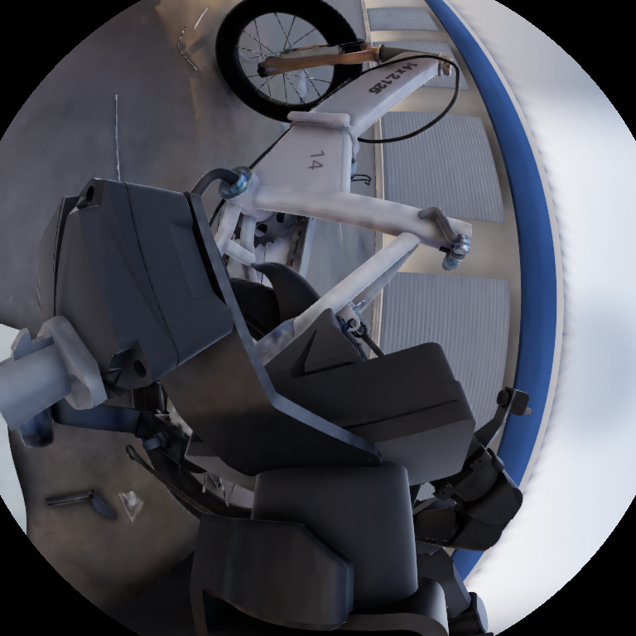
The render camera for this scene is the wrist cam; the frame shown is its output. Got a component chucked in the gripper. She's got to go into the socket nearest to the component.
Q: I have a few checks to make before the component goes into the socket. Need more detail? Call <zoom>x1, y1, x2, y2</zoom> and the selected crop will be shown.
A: <zoom>290, 270, 390, 370</zoom>
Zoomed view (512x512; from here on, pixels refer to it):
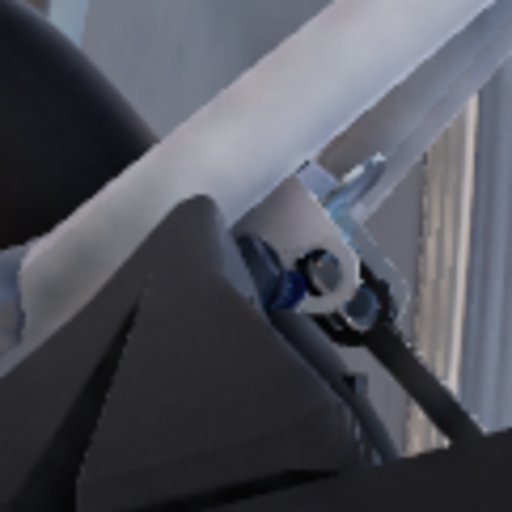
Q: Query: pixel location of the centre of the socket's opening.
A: (316, 272)
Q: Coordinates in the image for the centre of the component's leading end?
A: (287, 289)
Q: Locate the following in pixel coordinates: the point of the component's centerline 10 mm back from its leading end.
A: (262, 283)
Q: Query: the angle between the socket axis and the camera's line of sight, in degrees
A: 9 deg
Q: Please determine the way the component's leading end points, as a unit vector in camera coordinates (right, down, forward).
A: [0.45, 0.12, 0.89]
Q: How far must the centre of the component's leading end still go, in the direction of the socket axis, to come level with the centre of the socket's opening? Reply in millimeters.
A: Hard to tell from nearly end-on: probably 0 to 12 mm. A side view would settle it.
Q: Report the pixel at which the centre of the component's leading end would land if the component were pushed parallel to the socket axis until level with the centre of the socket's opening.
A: (290, 290)
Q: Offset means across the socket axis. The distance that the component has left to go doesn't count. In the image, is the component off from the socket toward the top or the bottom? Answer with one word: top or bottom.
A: bottom
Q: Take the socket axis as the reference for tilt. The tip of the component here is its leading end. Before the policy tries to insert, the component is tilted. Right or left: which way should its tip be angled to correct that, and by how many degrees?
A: Left, 10 degrees
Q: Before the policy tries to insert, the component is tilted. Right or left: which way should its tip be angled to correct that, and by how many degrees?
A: Left, 10 degrees
